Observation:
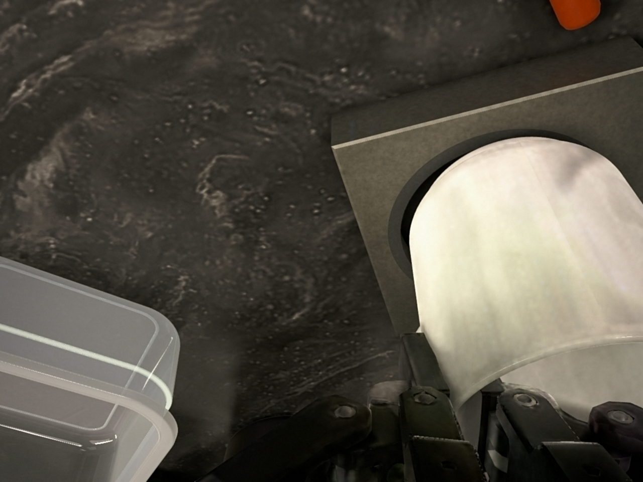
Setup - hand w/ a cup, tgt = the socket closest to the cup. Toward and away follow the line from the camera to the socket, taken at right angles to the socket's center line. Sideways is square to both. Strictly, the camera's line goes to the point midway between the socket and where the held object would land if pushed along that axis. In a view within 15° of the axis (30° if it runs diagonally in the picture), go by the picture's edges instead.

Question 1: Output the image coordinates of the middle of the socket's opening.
(499, 226)
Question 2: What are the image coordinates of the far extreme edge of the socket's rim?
(521, 288)
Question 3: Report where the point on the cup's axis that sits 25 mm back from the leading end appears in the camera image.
(526, 258)
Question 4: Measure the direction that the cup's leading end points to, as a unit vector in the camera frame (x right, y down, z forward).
[0.02, -0.67, 0.74]
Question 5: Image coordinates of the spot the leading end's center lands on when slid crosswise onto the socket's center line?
(500, 231)
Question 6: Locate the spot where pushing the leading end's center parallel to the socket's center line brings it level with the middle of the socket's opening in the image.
(506, 207)
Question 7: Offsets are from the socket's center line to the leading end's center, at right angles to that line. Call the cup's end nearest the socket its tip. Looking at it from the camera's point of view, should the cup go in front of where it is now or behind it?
behind
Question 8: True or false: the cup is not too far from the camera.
True
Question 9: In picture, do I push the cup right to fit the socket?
No
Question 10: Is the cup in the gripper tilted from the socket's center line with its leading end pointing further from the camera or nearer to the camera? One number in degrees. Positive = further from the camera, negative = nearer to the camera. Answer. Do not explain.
-0.5
